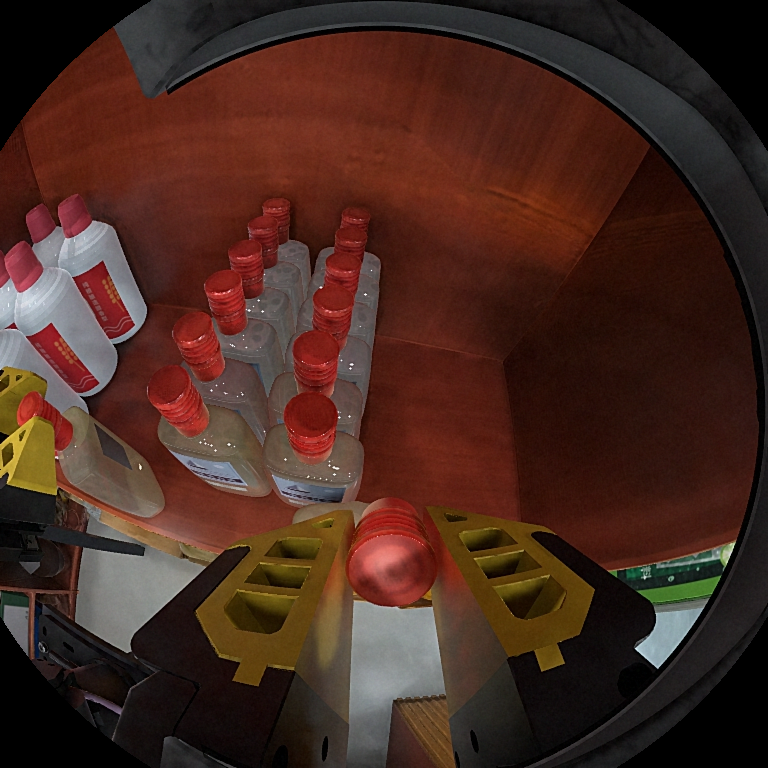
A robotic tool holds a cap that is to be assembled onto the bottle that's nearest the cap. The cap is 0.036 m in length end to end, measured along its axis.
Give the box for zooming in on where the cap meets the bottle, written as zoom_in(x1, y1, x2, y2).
zoom_in(310, 420, 470, 580)
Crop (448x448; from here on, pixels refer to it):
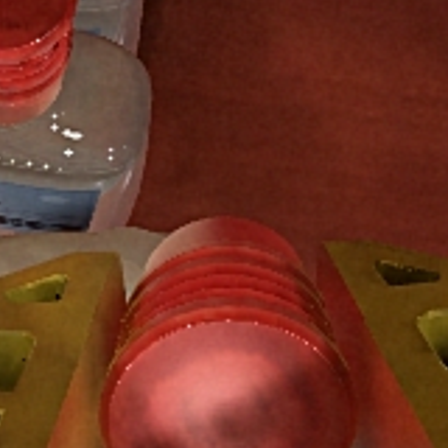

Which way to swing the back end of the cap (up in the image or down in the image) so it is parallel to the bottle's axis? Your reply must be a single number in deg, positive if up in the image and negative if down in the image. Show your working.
Leading end at [224, 293]
30 mm back along its center line: [227, 395]
If it were straight, that would be at [291, 259]
The difference has a component of 133.9 px down in the image
At about 10.47 px/mm, that's 133.9 / 10.47 = 12.8 mm
Its back end leans asin(12.8 / 30) = 25° that way, so its leading end points up in the image
So: 25

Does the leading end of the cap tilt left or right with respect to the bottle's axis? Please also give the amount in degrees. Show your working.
Leading end at [224, 293]
30 mm back along its center line: [227, 395]
If it were straight, that would be at [291, 259]
The difference has a component of 56.9 px left
At about 10.59 px/mm, that's 56.9 / 10.59 = 5.4 mm
Its back end leans asin(5.4 / 30) = 10° that way, so its leading end points right
So: right, 10°

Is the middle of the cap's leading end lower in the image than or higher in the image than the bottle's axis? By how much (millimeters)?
lower, 1.3 mm

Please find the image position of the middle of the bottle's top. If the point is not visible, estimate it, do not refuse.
[129, 291]

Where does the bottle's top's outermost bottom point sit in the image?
[127, 357]

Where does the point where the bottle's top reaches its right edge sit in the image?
[196, 293]

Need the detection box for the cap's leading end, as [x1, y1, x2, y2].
[141, 215, 307, 367]

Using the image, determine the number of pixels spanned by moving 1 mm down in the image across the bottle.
7.0

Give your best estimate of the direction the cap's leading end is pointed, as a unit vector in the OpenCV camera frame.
[0.01, 0.12, 0.99]

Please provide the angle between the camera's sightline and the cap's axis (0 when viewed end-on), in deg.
19°

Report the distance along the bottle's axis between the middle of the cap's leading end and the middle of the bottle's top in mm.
Unclear from nearly end-on: about 10 to 24 mm. A side view would settle it.

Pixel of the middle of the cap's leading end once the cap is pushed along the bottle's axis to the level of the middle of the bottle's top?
[204, 303]
